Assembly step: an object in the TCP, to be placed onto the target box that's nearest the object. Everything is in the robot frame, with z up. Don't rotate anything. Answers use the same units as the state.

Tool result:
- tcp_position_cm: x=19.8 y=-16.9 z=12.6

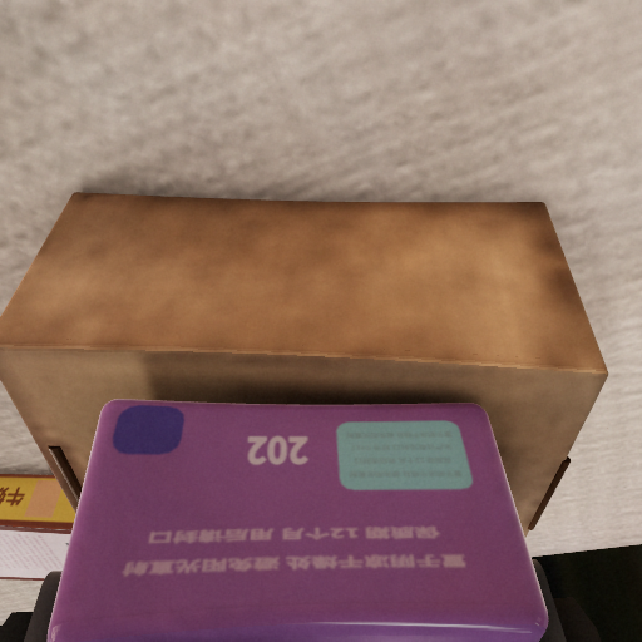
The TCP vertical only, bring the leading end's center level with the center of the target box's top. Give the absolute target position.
x=19.8 y=-16.9 z=12.1
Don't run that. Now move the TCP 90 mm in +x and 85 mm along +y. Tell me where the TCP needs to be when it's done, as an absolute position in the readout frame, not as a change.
x=28.8 y=-8.4 z=12.6
